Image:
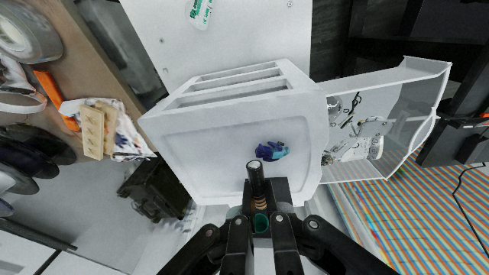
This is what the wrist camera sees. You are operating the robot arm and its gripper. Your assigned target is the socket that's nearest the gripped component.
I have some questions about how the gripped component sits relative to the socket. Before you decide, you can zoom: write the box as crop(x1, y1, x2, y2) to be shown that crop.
crop(220, 160, 320, 260)
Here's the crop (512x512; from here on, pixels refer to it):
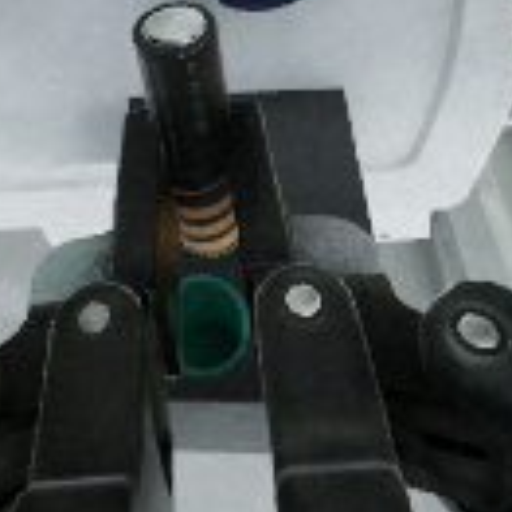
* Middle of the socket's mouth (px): [201, 323]
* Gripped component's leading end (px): [212, 228]
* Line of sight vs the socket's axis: 23.4 deg
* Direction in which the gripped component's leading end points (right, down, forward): [0.18, 0.87, 0.46]
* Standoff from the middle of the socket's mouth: 29 mm
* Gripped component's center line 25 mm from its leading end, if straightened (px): [199, 153]
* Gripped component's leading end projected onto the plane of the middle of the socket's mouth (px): [224, 298]
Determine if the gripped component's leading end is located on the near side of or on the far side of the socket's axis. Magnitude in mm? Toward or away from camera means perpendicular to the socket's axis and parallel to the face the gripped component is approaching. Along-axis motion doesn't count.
4 mm to the far side
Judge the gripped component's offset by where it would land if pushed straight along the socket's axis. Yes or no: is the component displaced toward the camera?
No
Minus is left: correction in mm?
-6 mm
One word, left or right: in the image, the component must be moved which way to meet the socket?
left
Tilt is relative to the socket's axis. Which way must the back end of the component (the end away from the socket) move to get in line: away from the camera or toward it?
Toward it
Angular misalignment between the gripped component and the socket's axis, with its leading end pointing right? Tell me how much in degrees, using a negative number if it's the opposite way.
+0.5
